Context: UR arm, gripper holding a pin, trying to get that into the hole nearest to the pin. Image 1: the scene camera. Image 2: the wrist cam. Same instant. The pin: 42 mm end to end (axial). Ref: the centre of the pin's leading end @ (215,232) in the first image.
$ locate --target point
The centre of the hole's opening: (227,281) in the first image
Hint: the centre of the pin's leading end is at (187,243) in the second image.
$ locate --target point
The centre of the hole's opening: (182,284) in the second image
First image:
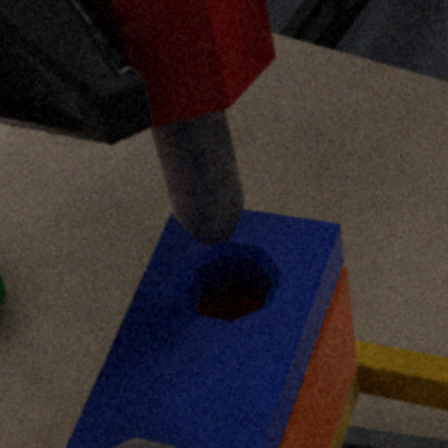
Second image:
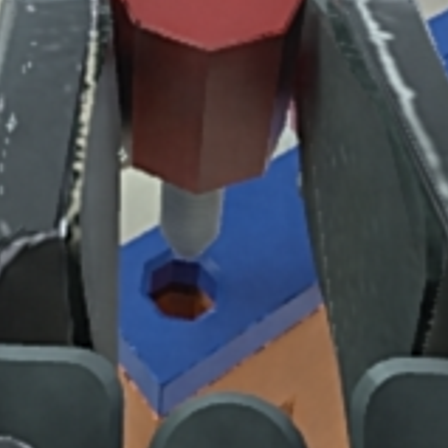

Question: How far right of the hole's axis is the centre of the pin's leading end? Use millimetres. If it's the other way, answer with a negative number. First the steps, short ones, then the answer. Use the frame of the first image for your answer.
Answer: Bottom at (215,232), hole at (227,281)
Gap along the axis ≈ 7.7 mm
Pushed straight in, it lands at (225,281)
Its miss has a component of 2.0 px left
Scale that way ≈ 9.9 px/mm
Offset = 2.0 / 9.9 = 0.2 mm
Final answer: -0.2
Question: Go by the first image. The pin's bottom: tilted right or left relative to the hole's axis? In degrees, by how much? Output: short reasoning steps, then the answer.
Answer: Bottom at (215,232)
20 mm back along its center line: (176,75)
If it were straight, that would be at (184,83)
The difference has a component of 6.3 px left
At about 11.43 px/mm, that's 6.3 / 11.43 = 0.6 mm
Its rear end leans asin(0.6 / 20) = 2° that way, so its bottom points right
Final answer: 2° right
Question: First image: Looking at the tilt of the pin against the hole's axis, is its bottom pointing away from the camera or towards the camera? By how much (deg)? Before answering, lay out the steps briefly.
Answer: If it were straight, the pin would be seen about 42° from end-on
It's seen about 46° from end-on
Its rear end leans 46 - 42 = 4° away from the camera, so its bottom points towards the camera
Final answer: 4° towards
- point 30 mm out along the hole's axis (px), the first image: (182,63)
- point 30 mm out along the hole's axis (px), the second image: (196,105)
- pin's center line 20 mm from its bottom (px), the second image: (196,132)
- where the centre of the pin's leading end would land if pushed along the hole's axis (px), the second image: (184,284)
